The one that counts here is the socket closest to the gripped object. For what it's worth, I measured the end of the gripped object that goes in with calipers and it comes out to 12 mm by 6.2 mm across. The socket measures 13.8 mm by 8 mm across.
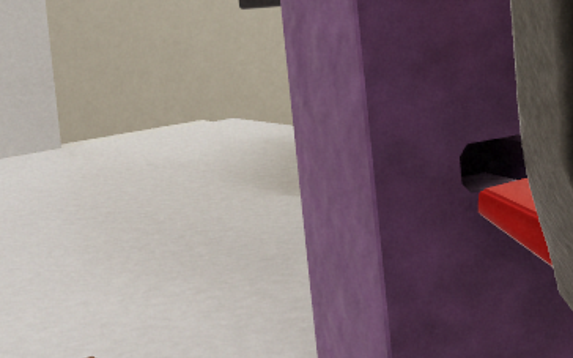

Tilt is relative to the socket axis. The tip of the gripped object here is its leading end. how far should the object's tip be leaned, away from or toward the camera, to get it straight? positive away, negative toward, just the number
+8°
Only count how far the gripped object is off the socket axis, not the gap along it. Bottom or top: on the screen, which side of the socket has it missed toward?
bottom
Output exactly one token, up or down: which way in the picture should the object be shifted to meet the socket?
up
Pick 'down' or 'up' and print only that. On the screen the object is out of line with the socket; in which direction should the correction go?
up
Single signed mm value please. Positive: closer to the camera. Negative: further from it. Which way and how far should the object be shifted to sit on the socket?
-6
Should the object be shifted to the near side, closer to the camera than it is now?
No
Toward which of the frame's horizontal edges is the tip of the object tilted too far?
Toward the top edge
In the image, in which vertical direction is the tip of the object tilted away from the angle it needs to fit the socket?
Up
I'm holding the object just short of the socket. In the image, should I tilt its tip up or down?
Down
